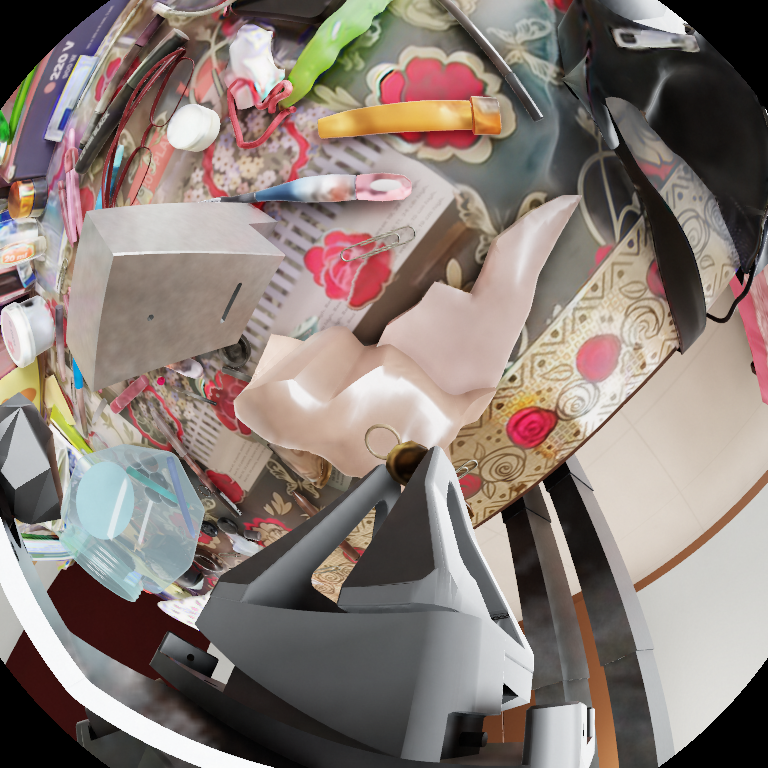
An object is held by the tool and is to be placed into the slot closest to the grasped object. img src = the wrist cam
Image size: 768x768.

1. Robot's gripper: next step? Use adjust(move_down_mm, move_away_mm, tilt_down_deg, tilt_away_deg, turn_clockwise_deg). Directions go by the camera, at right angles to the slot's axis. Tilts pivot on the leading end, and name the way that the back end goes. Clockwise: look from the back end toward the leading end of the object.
adjust(1.9, -1.8, 1, 3, 0)
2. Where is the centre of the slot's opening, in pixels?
(230, 303)
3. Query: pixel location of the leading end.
(368, 429)
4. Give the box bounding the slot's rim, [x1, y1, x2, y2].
[220, 282, 241, 323]
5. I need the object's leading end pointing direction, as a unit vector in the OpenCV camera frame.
[-0.76, -0.65, 0.09]
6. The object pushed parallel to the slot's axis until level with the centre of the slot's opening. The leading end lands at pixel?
(234, 302)
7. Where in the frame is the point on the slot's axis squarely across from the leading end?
(364, 432)
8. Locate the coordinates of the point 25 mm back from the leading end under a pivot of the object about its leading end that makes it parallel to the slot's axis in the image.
(415, 471)
